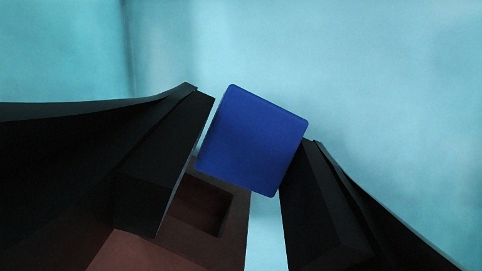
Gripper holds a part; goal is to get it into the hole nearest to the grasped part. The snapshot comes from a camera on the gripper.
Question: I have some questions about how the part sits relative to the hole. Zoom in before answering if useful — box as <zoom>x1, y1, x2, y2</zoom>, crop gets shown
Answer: <zoom>50, 11, 310, 271</zoom>
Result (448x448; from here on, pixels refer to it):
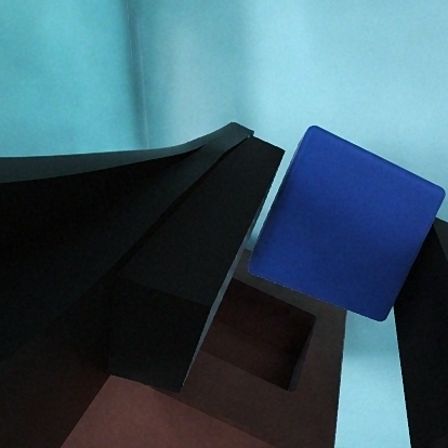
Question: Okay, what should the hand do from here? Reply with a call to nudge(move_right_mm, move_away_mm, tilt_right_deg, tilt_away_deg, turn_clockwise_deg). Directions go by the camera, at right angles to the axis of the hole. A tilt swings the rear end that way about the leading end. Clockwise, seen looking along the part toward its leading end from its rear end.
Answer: nudge(-10.7, 2.2, -1, -6, 13)
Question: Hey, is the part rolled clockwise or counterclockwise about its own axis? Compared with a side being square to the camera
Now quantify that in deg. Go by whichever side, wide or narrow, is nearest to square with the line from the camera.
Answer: 13° counterclockwise
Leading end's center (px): (311, 275)
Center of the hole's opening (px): (249, 320)
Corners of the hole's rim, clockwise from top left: (148, 325), (220, 271), (317, 316), (295, 394)
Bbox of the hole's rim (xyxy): [148, 271, 317, 394]
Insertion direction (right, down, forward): [-0.40, 0.90, 0.18]
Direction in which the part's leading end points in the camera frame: [-0.41, 0.91, 0.07]
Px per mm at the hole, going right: 3.5
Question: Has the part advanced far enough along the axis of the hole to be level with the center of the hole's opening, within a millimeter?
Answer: No
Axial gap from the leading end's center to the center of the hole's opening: 21 mm
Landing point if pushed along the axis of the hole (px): (282, 338)
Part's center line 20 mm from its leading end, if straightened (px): (341, 208)
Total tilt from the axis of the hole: 6°
